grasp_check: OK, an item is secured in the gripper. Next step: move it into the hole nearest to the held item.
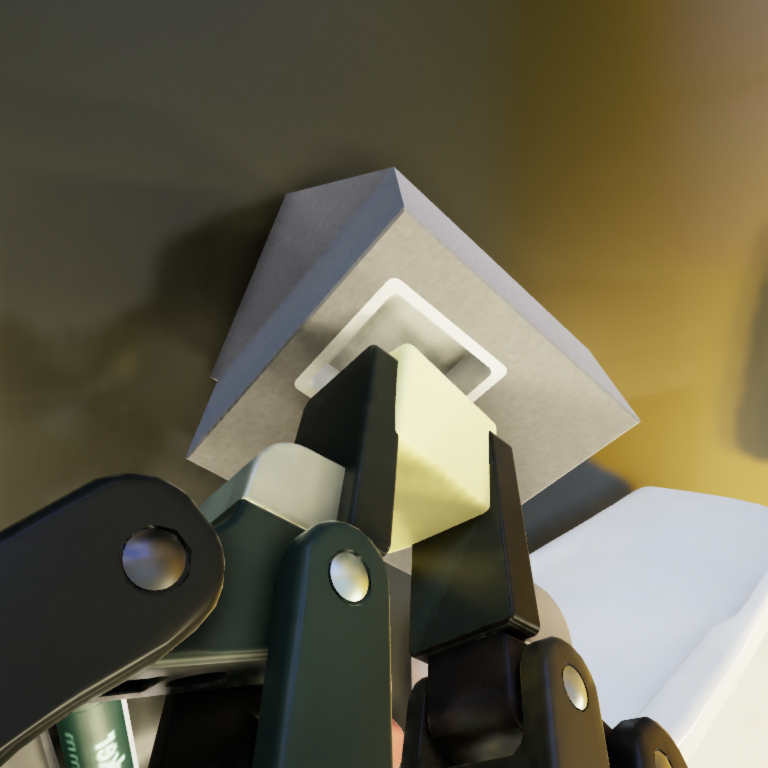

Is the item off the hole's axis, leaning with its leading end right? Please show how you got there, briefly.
Leading end at (402, 411)
10 mm back along its center line: (397, 450)
If it were straight, that would be at (406, 444)
The difference has a component of 9.8 px left
At about 5.29 px/mm, that's 9.8 / 5.29 = 1.9 mm
Its rear end leans asin(1.9 / 10) = 11° that way, so its leading end points right
Answer: Yes

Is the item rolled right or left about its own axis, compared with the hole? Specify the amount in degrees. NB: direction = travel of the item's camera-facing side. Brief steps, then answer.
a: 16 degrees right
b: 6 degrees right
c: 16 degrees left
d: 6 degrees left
Across its leading end, its midline runs from (355, 370) to (445, 447)
Matched to the hole, that would run from (349, 374) to (450, 444)
So it's rolled about 6° right
Answer: b

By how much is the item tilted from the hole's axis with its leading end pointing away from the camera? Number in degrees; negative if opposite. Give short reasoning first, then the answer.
If it were straight, the item would be seen about 38° from end-on
It's seen about 48° from end-on
Its rear end leans 48 - 38 = 10° away from the camera, so its leading end points towards the camera
Answer: -10

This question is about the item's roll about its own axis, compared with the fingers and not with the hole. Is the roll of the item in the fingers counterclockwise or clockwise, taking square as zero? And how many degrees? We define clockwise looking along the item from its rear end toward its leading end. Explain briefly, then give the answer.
Across its leading end, its midline runs from (355, 370) to (445, 447)
Square in the fingers, that would run from (349, 374) to (451, 444)
So it's rolled about 7° clockwise
Answer: 7 degrees clockwise

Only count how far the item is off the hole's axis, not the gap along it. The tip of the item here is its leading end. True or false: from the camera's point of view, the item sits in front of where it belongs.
False

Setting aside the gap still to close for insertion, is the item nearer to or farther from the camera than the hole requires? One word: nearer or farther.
farther

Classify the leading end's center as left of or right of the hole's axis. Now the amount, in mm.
0.4 mm left

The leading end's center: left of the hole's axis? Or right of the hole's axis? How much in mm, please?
0.4 mm left
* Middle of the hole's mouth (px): (400, 377)
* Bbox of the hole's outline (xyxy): [307, 291, 494, 448]
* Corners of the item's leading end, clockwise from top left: (308, 399), (409, 337), (499, 424), (398, 468)
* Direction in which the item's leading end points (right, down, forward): [0.13, -0.70, 0.70]
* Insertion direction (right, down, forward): [-0.04, -0.56, 0.82]
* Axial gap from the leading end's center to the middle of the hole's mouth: 8.0 mm
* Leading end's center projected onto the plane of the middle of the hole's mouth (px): (400, 389)
